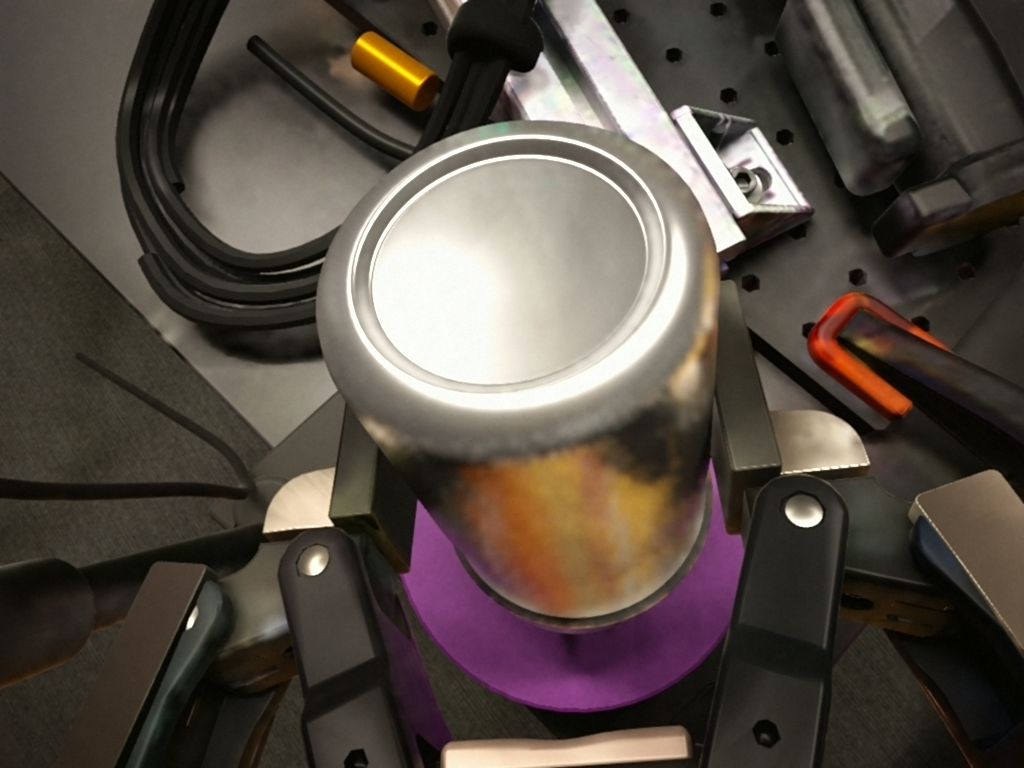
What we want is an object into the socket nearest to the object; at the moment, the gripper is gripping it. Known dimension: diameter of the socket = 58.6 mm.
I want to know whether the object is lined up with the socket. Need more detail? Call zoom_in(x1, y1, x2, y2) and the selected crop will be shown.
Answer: zoom_in(310, 150, 860, 700)
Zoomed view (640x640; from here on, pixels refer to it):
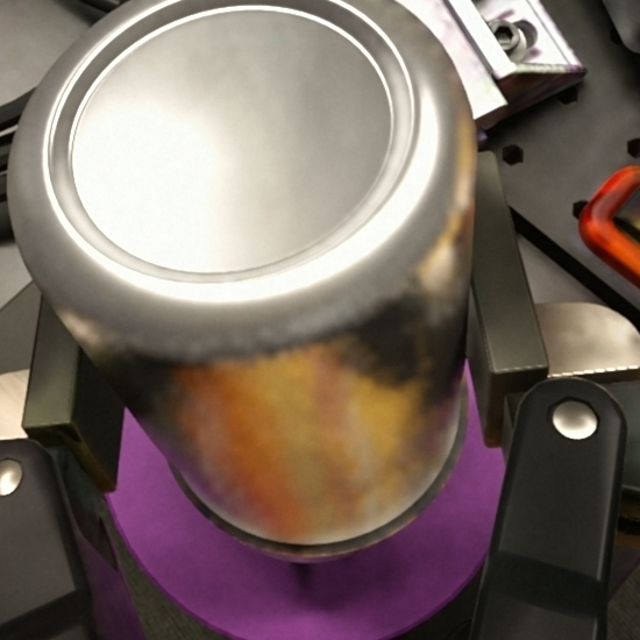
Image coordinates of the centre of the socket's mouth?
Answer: (306,429)
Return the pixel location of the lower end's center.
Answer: (309,398)
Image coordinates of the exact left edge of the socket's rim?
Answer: (179,430)
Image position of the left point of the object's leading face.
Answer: (159,406)
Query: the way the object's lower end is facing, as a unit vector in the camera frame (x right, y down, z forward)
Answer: [0.18, 0.47, 0.86]
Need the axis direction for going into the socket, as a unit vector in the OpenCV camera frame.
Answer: [0.04, 0.22, 0.98]
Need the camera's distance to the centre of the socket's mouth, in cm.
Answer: 21.3 cm
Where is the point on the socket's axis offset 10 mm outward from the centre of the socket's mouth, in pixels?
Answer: (308,427)
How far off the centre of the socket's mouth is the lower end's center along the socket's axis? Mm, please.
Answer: Can't tell exactly from nearly end-on: probably 32 to 54 mm. A look from the side would help.
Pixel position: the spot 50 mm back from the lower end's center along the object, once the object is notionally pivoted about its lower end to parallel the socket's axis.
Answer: (323,367)
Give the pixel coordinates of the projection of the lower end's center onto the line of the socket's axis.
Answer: (314,419)
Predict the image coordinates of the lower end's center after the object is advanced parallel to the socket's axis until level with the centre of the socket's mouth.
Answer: (302,412)
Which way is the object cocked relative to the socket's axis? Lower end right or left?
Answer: Right
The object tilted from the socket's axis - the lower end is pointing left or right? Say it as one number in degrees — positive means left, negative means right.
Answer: -8.0
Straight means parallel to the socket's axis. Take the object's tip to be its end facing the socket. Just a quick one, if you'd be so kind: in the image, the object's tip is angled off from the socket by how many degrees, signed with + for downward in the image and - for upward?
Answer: +16.1°
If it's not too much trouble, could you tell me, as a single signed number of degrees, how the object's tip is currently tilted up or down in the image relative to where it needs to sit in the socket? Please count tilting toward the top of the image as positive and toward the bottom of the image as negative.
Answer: -16.1°
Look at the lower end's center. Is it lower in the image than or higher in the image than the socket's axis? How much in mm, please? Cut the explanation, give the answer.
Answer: Higher, 3.9 mm
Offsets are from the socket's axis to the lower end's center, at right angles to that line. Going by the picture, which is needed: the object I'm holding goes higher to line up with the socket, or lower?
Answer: lower
